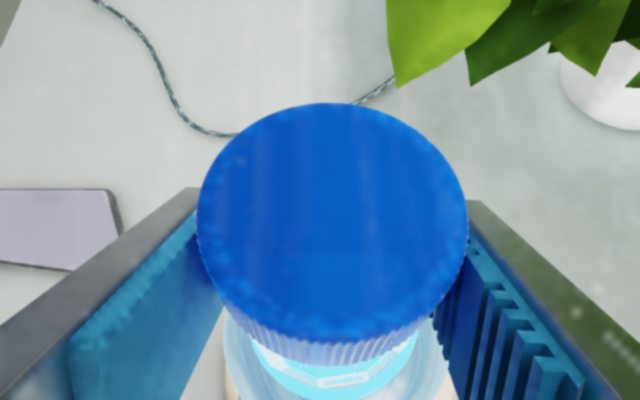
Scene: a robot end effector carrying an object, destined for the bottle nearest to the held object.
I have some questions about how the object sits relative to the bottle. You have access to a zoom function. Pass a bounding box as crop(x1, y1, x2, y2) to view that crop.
crop(190, 70, 520, 400)
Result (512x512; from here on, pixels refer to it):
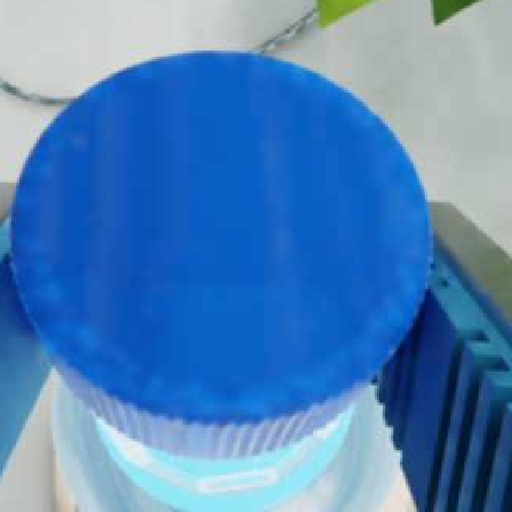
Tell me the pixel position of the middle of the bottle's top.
(214, 336)
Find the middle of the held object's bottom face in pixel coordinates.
(214, 285)
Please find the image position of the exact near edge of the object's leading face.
(244, 460)
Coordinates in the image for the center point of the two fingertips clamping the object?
(215, 276)
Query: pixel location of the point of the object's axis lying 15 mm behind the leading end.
(219, 227)
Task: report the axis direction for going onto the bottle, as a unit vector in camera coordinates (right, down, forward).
[0.06, 0.42, 0.90]
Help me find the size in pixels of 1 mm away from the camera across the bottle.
7.8
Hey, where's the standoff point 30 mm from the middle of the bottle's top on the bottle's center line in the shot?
(199, 254)
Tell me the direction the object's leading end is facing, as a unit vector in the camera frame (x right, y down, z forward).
[-0.02, 0.51, 0.86]
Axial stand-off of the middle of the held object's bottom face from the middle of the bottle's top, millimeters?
Unclear from nearly end-on: probably 3 to 14 mm. A look from the side would help.
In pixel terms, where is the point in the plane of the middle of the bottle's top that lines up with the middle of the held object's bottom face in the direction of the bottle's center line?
(216, 298)
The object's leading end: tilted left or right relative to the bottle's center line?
left
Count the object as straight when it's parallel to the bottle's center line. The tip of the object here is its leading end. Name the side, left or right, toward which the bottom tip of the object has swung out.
left
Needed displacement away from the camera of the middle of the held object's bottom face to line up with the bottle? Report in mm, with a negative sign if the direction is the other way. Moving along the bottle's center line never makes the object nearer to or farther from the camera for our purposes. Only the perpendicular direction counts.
-4.9
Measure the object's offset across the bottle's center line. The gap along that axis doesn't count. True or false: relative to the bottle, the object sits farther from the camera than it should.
True
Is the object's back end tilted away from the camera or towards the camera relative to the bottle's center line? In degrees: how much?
5° away
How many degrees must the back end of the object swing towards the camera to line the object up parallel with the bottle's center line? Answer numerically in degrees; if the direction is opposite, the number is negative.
5
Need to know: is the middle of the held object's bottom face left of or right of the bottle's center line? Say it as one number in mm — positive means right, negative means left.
0.9
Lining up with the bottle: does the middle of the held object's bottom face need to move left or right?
left
